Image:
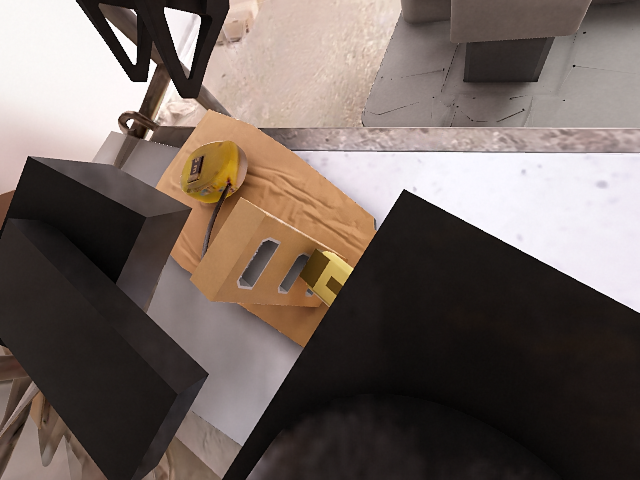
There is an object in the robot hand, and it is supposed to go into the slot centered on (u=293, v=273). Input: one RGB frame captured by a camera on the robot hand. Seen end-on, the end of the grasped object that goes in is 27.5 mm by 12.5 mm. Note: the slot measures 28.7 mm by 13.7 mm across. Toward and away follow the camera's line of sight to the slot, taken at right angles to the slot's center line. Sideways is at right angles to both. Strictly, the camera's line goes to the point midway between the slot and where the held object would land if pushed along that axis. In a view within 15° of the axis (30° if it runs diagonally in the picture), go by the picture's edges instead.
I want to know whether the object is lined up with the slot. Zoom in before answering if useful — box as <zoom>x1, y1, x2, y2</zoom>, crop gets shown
<zoom>260, 200, 360, 300</zoom>
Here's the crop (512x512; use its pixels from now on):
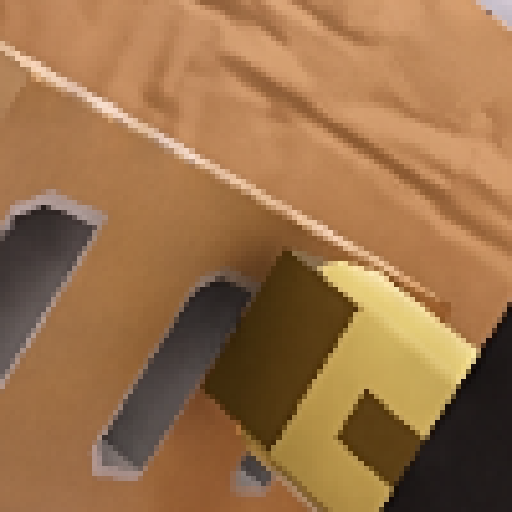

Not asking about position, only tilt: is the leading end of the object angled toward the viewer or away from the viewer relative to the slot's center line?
away

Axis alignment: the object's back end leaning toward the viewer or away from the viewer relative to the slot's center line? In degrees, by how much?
8° toward

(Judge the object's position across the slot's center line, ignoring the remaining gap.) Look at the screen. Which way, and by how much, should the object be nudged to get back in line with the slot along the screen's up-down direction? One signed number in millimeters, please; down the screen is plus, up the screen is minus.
+13.0 mm

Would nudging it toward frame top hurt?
Yes

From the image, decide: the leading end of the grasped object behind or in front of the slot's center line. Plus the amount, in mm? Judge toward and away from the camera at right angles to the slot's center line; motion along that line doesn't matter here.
6.0 mm behind

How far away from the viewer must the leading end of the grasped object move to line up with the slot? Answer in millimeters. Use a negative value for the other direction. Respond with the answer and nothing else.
-6.0

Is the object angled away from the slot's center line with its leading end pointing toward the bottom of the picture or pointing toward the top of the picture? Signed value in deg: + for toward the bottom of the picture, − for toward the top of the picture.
-5

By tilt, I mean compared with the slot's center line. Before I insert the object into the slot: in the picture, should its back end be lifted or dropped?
Lifted

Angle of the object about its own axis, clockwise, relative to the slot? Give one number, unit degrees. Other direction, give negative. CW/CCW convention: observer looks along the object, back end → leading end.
-7

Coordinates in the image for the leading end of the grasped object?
(271, 325)

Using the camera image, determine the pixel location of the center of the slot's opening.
(172, 375)

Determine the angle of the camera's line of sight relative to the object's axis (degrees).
55

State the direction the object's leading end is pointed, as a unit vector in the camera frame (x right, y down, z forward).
[-0.63, -0.48, 0.61]

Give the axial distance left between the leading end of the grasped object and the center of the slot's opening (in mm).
4.3

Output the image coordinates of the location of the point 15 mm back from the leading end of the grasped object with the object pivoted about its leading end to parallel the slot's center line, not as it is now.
(356, 385)

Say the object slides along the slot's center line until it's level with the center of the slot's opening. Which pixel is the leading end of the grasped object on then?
(248, 308)
